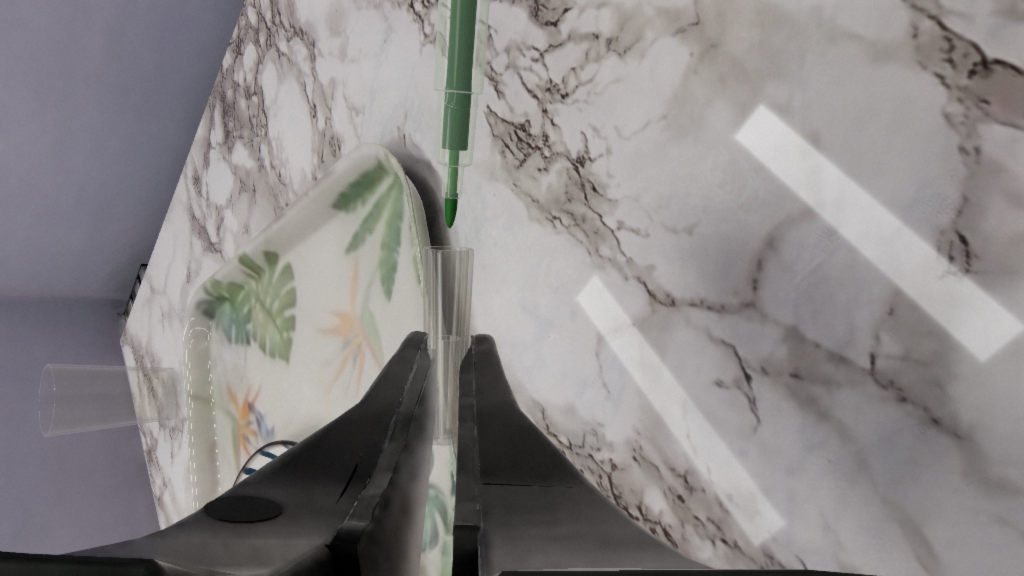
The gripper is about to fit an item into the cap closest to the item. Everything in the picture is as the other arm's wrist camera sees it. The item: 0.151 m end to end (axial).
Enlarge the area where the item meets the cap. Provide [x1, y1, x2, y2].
[330, 130, 530, 330]
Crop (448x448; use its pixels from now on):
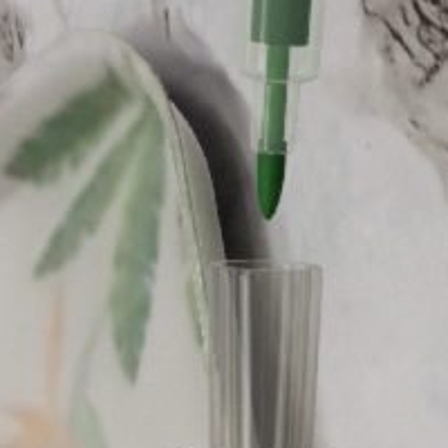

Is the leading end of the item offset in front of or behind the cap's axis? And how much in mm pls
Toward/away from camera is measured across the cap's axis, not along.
Can't tell exactly from this view: somewhere between 9 mm in front and 2 mm behind. A closer look or another angle would help.

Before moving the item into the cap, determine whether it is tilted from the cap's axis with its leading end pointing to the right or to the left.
left

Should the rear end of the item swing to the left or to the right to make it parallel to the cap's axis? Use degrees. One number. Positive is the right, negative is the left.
-2.2

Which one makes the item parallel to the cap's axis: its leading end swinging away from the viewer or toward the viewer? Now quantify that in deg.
toward, 5.8 degrees

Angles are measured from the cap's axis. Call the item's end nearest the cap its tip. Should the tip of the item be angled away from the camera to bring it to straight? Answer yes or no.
no
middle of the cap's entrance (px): (265, 265)
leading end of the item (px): (267, 220)
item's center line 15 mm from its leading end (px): (278, 54)
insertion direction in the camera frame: [-0.04, 0.99, 0.14]
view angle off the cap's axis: 85.2 degrees
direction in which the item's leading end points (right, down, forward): [-0.09, 0.97, 0.23]
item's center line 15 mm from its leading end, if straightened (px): (272, 53)
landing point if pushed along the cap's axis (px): (266, 266)
